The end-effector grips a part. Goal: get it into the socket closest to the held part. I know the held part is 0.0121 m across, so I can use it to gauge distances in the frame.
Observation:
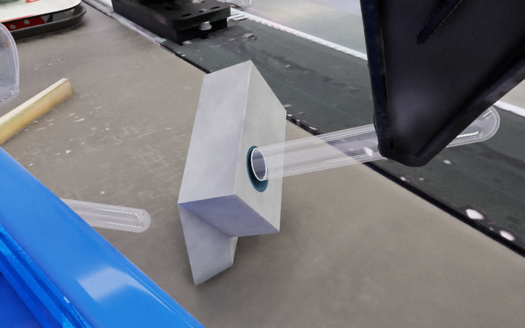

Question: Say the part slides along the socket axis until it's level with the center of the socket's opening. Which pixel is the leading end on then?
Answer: x=252, y=165
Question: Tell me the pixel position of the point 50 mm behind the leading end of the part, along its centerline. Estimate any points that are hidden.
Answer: x=402, y=136
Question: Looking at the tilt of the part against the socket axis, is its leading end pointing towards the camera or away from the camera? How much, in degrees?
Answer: Towards, 1 degree
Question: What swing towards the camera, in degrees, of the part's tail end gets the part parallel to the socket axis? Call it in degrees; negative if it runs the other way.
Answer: +1
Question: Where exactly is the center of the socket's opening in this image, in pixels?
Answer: x=258, y=168
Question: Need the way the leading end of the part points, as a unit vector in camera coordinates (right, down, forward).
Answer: [-0.89, 0.17, 0.41]
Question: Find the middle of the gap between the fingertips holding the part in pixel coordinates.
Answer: x=371, y=126
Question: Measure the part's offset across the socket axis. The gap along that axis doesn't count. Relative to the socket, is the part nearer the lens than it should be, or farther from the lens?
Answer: Nearer
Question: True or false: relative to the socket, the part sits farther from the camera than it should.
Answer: False
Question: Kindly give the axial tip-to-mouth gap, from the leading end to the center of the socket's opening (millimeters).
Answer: 2.8 mm
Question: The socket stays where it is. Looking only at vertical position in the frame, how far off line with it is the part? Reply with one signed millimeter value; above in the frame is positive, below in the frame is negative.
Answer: +1.6 mm
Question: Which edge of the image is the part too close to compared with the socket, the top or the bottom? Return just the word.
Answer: top
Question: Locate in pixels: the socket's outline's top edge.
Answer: x=254, y=148
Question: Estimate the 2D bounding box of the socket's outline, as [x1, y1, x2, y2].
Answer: [248, 148, 267, 188]
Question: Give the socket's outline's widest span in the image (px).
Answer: 41 px
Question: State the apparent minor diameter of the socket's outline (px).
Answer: 18 px
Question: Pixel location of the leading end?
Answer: x=258, y=164
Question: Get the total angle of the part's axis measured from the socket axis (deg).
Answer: 1 degree
